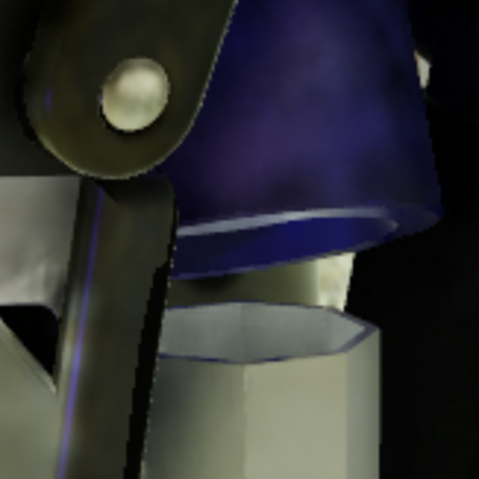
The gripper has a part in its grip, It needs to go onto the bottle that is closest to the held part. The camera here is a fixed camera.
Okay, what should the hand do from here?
Swing the part's upper end 7° right and 19° towards the camera, pivoting on its bottom. Shift the part 0.5 mm away from the camera. Then guide it straight on.
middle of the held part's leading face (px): (241, 248)
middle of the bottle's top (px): (243, 329)
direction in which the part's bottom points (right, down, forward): [0.13, 0.98, -0.13]
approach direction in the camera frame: [0.03, 0.98, 0.20]
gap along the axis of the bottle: 7.3 mm
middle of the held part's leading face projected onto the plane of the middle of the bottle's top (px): (242, 331)
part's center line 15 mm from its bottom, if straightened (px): (239, 75)
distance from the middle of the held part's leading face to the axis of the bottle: 0.5 mm
